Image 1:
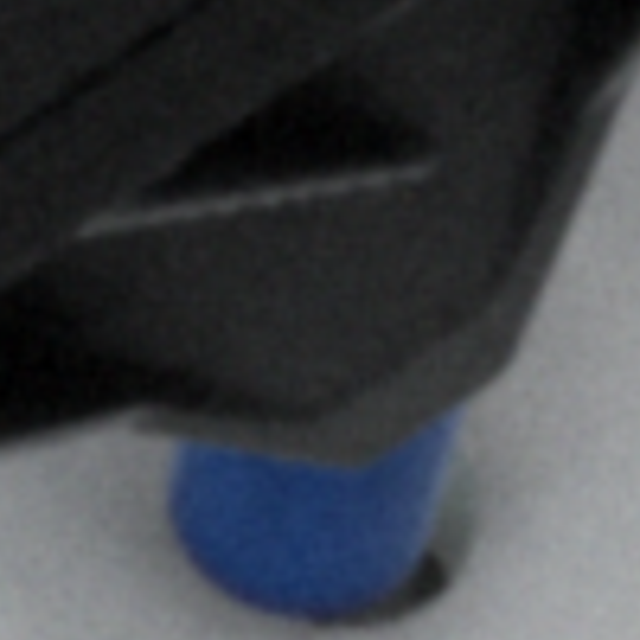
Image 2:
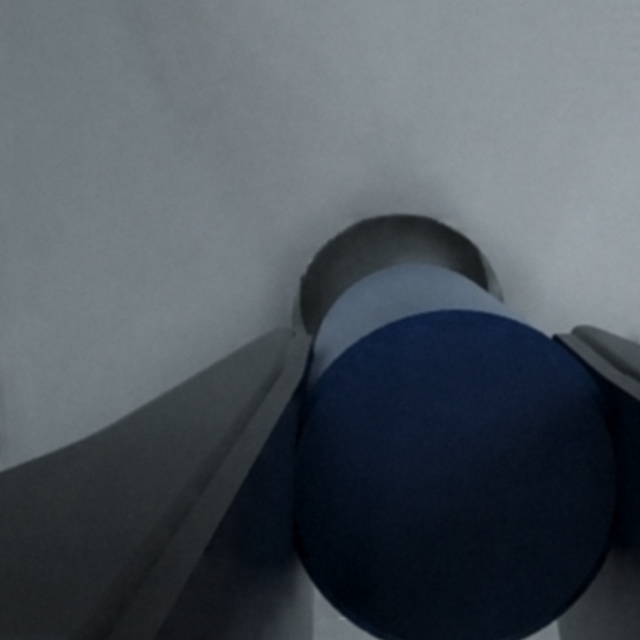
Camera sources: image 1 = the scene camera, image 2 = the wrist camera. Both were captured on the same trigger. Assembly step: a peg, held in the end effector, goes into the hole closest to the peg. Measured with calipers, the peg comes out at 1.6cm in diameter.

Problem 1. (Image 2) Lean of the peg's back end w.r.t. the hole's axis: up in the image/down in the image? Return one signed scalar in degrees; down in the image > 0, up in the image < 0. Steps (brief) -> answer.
Leading end at (414, 365)
30 mm back along its center line: (434, 421)
If it were straight, that would be at (434, 452)
The difference has a component of 30.9 px up in the image
At about 16.87 px/mm, that's 30.9 / 16.87 = 1.8 mm
Its back end leans asin(1.8 / 30) = 3° that way, so its leading end points down in the image
Answer: -3

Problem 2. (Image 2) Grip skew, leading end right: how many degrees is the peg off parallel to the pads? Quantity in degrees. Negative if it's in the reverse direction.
0

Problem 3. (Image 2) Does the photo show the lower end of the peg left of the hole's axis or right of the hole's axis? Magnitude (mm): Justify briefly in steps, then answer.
Leading end at (414, 365), hole at (399, 320)
Gap along the axis ≈ 2.9 mm
Pushed straight in, it lands at (413, 359)
Its miss has a component of 14.1 px right
Scale that way ≈ 12.48 px/mm
Offset = 14.1 / 12.48 = 1.1 mm
Answer: 1.1 mm right

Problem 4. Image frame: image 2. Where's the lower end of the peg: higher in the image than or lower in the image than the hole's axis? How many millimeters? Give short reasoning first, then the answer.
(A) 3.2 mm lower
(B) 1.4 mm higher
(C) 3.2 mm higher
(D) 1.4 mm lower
Leading end at (414, 365), hole at (399, 320)
Gap along the axis ≈ 2.9 mm
Pushed straight in, it lands at (413, 359)
Its miss has a component of 39.6 px down in the image
Scale that way ≈ 12.42 px/mm
Offset = 39.6 / 12.42 = 3.2 mm
Answer: A
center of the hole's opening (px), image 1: (338, 502)
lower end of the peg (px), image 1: (298, 507)
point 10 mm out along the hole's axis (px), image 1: (352, 417)
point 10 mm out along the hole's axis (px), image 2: (403, 339)
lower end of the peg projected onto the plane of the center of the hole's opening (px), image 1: (294, 531)

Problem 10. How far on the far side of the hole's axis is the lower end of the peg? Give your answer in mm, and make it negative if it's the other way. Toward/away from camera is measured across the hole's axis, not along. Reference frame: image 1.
-2.5

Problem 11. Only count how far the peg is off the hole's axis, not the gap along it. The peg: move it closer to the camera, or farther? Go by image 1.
Farther
